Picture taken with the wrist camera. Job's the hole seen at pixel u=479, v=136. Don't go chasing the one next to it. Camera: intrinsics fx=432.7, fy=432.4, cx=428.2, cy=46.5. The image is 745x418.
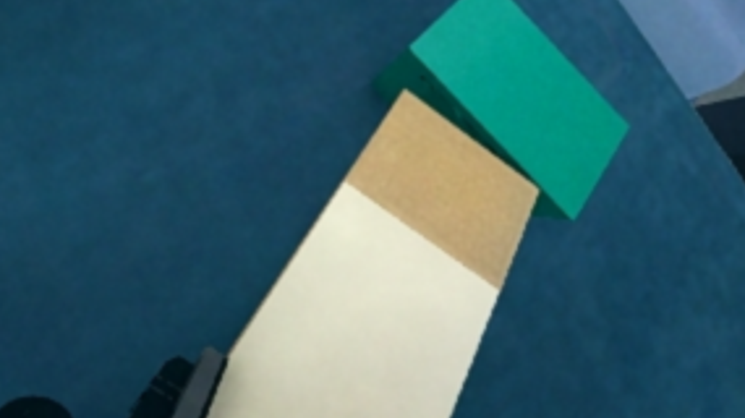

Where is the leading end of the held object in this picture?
(473, 139)
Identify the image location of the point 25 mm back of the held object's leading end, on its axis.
(444, 193)
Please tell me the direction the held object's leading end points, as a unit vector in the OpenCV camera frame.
[0.49, -0.70, 0.52]
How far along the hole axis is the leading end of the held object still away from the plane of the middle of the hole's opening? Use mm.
7.7 mm
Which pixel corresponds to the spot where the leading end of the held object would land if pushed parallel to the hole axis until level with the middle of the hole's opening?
(484, 125)
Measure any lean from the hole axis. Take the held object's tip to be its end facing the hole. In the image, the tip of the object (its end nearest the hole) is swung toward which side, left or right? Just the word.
left
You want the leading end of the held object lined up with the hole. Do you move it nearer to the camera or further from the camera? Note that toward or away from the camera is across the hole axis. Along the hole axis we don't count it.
further
